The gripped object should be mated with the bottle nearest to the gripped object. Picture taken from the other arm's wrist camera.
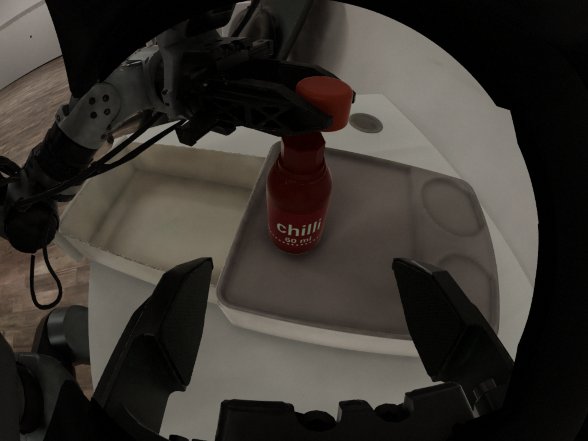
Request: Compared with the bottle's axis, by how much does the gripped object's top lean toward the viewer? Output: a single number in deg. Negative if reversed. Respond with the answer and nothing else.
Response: -1

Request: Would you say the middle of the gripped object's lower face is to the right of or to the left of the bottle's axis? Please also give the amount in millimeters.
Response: 9 mm right

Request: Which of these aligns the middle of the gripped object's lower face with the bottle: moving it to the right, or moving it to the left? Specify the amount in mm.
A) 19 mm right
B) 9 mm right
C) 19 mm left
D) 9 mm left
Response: D

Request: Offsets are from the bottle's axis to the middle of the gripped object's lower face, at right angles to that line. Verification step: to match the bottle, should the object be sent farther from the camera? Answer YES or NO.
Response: NO

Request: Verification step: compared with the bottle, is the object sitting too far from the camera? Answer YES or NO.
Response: YES
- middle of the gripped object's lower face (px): (321, 117)
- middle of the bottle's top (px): (303, 138)
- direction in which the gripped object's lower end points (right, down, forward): [-0.03, 0.59, 0.80]
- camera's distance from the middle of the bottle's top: 15.0 cm
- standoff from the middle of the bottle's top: 9 mm
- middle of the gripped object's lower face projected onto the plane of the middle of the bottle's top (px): (319, 130)
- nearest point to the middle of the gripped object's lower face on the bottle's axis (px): (304, 125)
